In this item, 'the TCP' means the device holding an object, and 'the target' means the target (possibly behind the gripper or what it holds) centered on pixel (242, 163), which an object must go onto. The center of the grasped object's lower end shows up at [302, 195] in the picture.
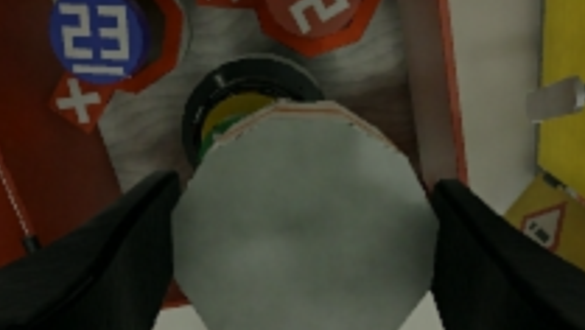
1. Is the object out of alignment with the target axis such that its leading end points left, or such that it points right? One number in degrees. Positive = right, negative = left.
-0.2
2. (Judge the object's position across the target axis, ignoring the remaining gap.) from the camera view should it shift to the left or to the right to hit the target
to the left
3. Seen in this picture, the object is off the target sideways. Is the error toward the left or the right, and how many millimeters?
Toward the right, 22.7 mm
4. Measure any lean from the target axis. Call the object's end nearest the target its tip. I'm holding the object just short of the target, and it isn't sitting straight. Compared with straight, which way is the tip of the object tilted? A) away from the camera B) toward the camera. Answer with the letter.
A
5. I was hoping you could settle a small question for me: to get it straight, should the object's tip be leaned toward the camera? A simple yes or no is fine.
Yes
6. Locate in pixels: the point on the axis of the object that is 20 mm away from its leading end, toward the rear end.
[302, 213]
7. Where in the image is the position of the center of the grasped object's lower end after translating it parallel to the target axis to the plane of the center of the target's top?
[303, 176]
